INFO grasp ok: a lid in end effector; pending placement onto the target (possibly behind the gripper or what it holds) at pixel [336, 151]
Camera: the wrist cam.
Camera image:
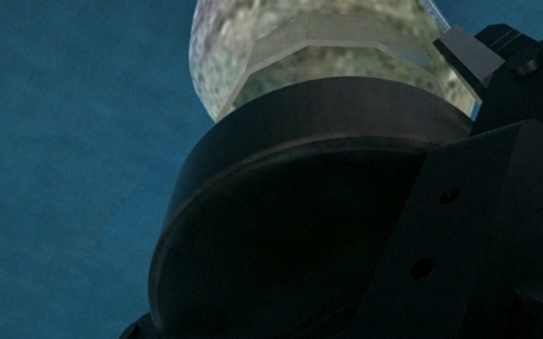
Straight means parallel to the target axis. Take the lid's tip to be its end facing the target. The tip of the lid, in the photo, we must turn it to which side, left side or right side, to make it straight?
right
